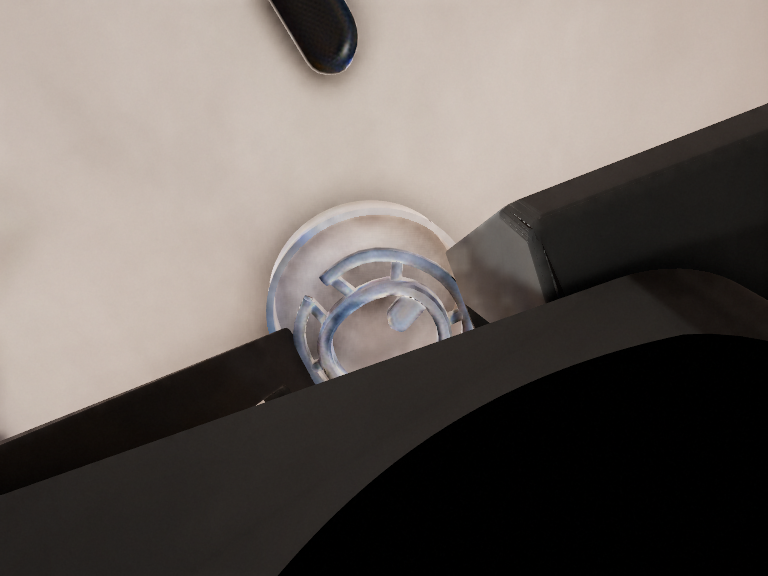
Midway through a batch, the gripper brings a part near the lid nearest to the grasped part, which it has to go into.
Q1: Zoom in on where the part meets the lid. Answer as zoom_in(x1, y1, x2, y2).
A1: zoom_in(180, 100, 560, 480)
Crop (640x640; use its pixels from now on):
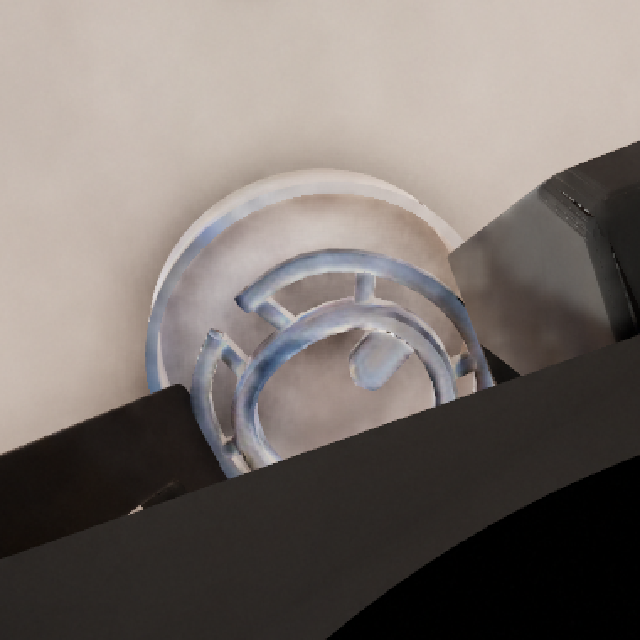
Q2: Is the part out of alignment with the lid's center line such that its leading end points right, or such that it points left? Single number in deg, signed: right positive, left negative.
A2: 10
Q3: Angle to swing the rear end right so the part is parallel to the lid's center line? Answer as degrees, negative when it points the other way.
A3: 10
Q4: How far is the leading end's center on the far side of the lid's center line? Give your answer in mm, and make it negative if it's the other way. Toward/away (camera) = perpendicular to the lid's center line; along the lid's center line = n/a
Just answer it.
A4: 2
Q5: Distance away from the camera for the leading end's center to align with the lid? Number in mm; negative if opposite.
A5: -2
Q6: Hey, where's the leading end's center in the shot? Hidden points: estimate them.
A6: (339, 396)
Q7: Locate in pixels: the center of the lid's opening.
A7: (326, 355)
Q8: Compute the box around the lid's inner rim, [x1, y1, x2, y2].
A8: [157, 194, 483, 496]
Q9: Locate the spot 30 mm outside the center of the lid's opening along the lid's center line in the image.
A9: (376, 480)
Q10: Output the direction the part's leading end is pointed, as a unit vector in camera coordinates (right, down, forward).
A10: [-0.01, -0.39, 0.92]
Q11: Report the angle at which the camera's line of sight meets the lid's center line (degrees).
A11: 27°
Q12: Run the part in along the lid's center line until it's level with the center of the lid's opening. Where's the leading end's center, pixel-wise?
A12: (329, 371)
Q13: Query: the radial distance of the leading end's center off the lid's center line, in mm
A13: 2 mm
